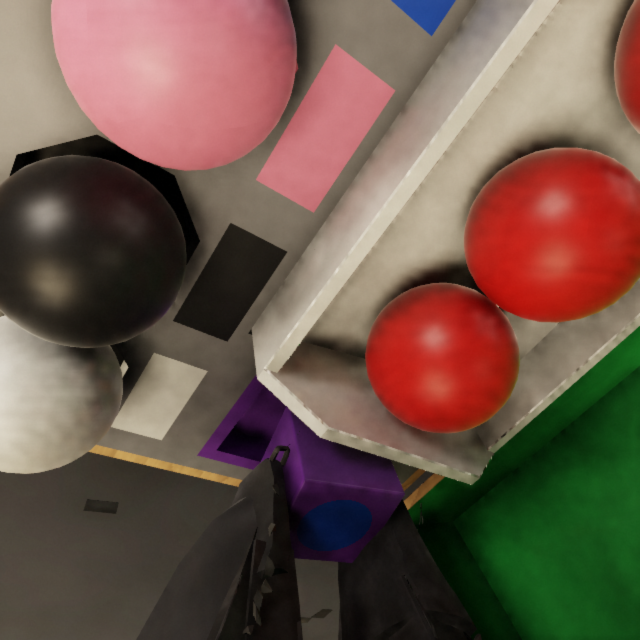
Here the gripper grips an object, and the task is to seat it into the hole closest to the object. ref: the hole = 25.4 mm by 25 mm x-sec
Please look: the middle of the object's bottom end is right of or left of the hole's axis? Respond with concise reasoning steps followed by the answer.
Leading end at (314, 445), hole at (284, 431)
Gap along the axis ≈ 8.1 mm
Pushed straight in, it lands at (309, 419)
Its miss has a component of 25.9 px right
Scale that way ≈ 4.04 px/mm
Offset = 25.9 / 4.04 = 6.4 mm
Final answer: Right
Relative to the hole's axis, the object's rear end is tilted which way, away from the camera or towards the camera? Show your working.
If it were straight, the object would be seen about 52° from end-on
It's seen about 46° from end-on
Its rear end leans 52 - 46 = 6° towards the camera, so its leading end points away from the camera
Final answer: Towards
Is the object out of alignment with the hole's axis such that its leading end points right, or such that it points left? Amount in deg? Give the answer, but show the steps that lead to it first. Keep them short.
Leading end at (314, 445)
20 mm back along its center line: (332, 517)
If it were straight, that would be at (331, 524)
The difference has a component of 2.1 px right
At about 5.0 px/mm, that's 2.1 / 5.0 = 0.4 mm
Its rear end leans asin(0.4 / 20) = 1° that way, so its leading end points left
Final answer: Left, 1 deg
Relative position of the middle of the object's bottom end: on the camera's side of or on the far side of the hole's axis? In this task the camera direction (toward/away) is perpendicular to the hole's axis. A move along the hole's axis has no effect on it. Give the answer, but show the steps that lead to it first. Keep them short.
Leading end at (314, 445), hole at (284, 431)
Gap along the axis ≈ 8.1 mm
Pushed straight in, it lands at (309, 419)
Its miss has a component of 6.7 px towards the camera
Scale that way ≈ 2.7 px/mm
Offset = 6.7 / 2.7 = 2.5 mm
Final answer: Camera's side
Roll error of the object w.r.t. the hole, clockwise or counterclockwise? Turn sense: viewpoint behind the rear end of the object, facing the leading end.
Counterclockwise
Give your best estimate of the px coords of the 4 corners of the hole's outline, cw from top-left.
(267, 381), (354, 414), (299, 473), (214, 449)
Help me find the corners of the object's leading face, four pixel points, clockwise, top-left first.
(287, 400), (375, 418), (338, 484), (254, 472)
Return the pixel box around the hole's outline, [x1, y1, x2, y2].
[214, 381, 354, 473]
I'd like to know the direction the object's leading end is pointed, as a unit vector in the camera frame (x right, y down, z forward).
[-0.19, -0.50, 0.85]
